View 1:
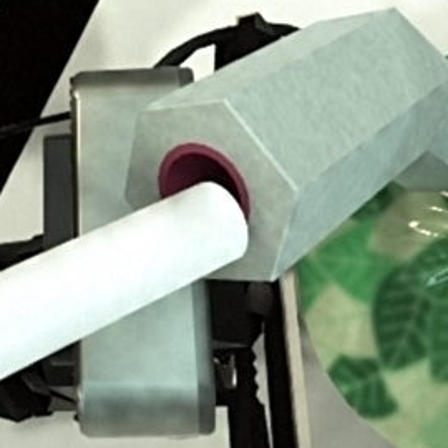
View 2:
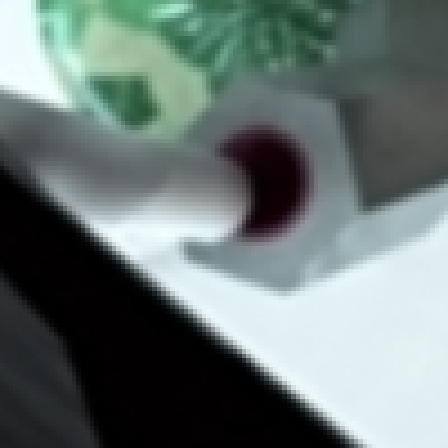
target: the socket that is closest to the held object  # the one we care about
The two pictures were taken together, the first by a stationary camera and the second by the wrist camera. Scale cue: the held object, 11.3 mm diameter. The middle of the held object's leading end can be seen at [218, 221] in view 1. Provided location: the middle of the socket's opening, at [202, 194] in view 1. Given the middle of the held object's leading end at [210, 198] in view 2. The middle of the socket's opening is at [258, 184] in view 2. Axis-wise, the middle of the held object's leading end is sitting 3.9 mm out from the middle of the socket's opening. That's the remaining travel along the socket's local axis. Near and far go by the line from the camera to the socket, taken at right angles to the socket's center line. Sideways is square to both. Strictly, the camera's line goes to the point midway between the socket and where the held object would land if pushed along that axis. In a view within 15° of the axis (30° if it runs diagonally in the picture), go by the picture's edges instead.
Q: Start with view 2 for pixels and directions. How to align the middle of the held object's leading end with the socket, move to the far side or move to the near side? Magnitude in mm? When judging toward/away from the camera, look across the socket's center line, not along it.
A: near side, 5.3 mm

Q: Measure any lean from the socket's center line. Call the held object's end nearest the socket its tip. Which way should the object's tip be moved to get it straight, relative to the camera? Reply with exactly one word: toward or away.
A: toward

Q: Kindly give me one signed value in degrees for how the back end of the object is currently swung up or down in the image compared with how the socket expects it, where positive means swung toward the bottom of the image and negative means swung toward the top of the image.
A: -7°

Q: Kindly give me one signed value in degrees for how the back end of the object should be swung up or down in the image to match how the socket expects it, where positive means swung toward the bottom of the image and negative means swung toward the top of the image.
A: +7°
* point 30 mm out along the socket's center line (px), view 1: [63, 285]
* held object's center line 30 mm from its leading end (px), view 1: [34, 308]
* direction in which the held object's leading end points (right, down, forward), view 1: [0.81, -0.30, 0.50]
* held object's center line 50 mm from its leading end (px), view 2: [77, 170]
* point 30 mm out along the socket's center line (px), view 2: [144, 210]
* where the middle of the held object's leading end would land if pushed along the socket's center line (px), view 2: [224, 195]
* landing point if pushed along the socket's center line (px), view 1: [233, 210]

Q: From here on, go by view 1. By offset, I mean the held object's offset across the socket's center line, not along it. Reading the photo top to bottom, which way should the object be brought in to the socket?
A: Toward the top

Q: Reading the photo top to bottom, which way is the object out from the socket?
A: Toward the bottom
